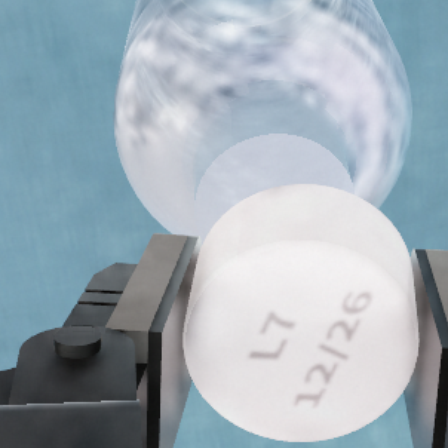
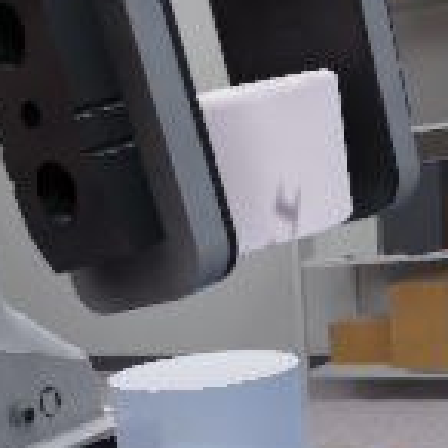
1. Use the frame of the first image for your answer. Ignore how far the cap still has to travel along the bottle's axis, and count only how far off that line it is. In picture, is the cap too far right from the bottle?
Yes
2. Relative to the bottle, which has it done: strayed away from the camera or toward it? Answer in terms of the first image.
away
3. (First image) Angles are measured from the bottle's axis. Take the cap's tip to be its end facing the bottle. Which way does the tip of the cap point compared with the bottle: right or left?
Right
